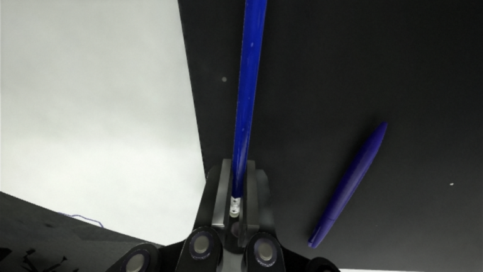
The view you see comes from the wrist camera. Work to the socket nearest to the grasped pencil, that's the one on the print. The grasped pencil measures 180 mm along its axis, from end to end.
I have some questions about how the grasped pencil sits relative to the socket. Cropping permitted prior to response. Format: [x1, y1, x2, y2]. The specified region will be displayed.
[200, 160, 300, 260]
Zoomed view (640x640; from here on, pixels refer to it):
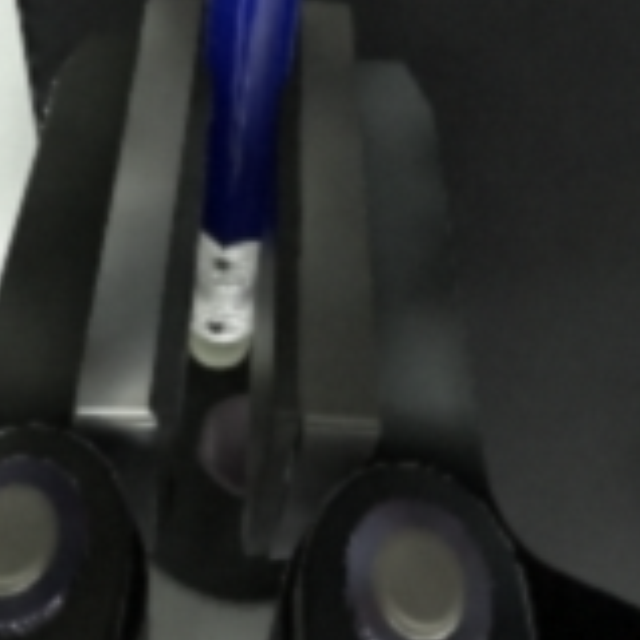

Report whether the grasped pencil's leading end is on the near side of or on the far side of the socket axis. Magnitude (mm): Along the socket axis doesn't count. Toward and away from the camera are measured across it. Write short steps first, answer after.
Leading end at [217, 351], socket at [248, 442]
Gap along the axis ≈ 8.9 mm
Pushed straight in, it lands at [214, 405]
Its miss has a component of 34.3 px to the far side
Scale that way ≈ 10.26 px/mm
Offset = 34.3 / 10.26 = 3.3 mm
So: far side, 3.3 mm
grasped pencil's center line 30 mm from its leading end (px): [243, 101]
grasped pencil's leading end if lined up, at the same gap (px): [253, 389]
